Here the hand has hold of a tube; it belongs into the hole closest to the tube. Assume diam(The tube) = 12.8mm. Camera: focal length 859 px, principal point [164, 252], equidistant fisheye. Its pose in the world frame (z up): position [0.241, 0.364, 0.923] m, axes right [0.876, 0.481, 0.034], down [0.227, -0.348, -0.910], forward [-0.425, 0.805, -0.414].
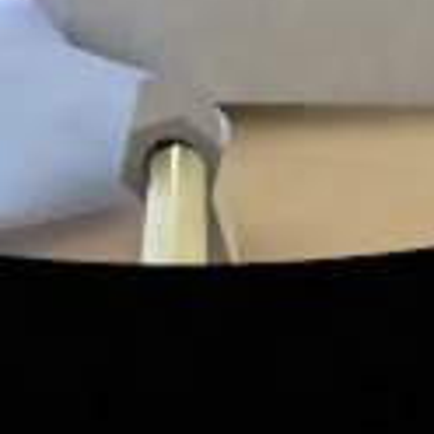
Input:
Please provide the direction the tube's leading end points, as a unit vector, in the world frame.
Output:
[-0.45, 0.88, 0.16]

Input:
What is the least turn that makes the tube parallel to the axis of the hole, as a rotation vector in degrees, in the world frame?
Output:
[-8, -4, 0]

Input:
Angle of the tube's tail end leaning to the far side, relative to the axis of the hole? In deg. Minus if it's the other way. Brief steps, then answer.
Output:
Leading end at [177, 170]
30 mm back along its center line: [174, 238]
If it were straight, that would be at [176, 217]
The difference has a component of 21.2 px to the far side
At about 4.45 px/mm, that's 21.2 / 4.45 = 4.8 mm
Its tail end leans asin(4.8 / 30) = 9° that way, so its leading end points to the near side
Answer: +9

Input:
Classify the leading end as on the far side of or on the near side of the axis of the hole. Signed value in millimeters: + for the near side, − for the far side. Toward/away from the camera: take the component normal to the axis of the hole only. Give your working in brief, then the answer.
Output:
Leading end at [177, 170], hole at [171, 166]
Gap along the axis ≈ 2.1 mm
Pushed straight in, it lands at [177, 167]
Its miss has a component of 0.6 px to the far side
Scale that way ≈ 3.93 px/mm
Offset = 0.6 / 3.93 = 0.2 mm
Answer: -0.2

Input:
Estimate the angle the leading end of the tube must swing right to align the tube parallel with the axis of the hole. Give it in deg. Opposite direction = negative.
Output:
-1
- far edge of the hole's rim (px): [170, 194]
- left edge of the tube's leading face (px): [150, 169]
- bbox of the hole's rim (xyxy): [141, 138, 200, 194]
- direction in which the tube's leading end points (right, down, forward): [0.03, -0.55, 0.83]
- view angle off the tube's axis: 28°
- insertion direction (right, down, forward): [0.02, -0.41, 0.91]
